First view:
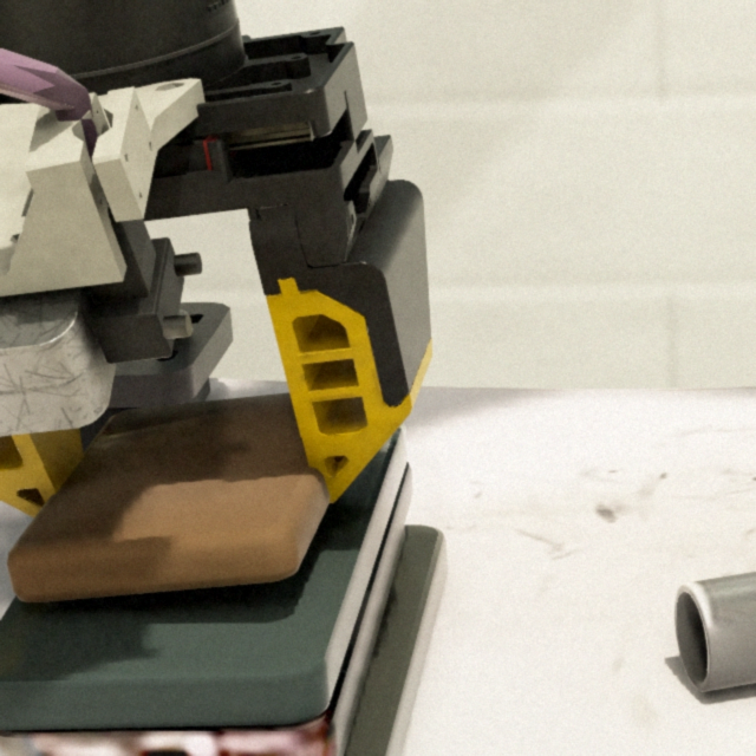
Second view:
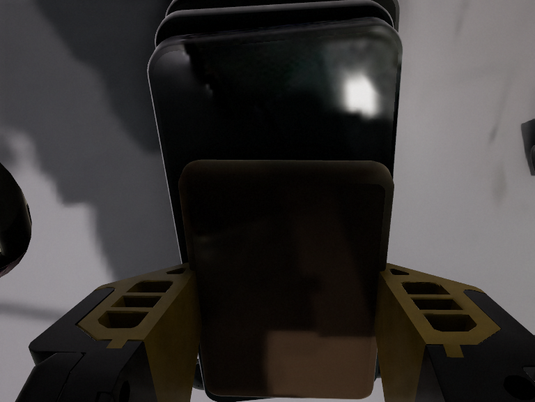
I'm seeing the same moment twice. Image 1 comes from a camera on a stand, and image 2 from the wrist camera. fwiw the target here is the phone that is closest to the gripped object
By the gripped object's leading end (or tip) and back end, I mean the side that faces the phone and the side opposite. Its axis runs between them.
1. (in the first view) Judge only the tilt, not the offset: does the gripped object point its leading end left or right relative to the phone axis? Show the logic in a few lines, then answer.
Leading end at (201, 513)
10 mm back along its center line: (192, 471)
If it were straight, that would be at (196, 471)
The difference has a component of 3.9 px left
At about 4.5 px/mm, that's 3.9 / 4.5 = 0.9 mm
Its back end leans asin(0.9 / 10) = 5° that way, so its leading end points right
=> Right
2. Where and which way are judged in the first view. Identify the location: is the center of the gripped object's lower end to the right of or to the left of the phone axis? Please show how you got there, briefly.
Leading end at (201, 513), phone at (208, 529)
Gap along the axis ≈ 6.6 mm
Pushed straight on, it lands at (203, 540)
Its miss has a component of 6.1 px left
Scale that way ≈ 4.43 px/mm
Offset = 6.1 / 4.43 = 1.4 mm
=> Left
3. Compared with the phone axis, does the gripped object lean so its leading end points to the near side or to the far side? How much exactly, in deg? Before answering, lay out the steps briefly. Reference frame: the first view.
If it were straight, the gripped object would be seen about 68° from end-on
It's seen about 71° from end-on
Its back end leans 71 - 68 = 3° to the far side, so its leading end points to the near side
=> Near side, 3°
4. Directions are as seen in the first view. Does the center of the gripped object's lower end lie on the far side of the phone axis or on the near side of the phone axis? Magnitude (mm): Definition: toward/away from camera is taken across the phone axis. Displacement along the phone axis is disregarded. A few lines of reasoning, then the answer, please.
The first view: leading end at (201, 513), phone at (208, 529)
The second view: leading end at (287, 280), phone at (285, 255)
Let g be the gap along the axis, d the offset away from the first view's camera, and s the offset to the right in the first view
s ≈ -1.4 mm
In the first view it looks 3.9 mm out along the axis: 0.93 g + 0.37 d = 3.9
In the second view it looks 8.9 mm out along the axis: 0.6 g - 0.79 d - 0.13 s = 8.9
Solving: g = 6.6 mm, d = -6.0 mm
=> Near side, 6.0 mm
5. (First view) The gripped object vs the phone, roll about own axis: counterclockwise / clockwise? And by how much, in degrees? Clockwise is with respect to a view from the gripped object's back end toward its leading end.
Clockwise, 1°
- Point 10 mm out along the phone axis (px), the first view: (204, 489)
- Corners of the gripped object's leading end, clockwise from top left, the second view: (184, 157), (388, 155), (367, 376), (211, 374)
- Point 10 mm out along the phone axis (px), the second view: (287, 273)
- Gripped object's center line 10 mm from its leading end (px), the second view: (287, 300)
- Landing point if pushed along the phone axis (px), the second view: (285, 269)
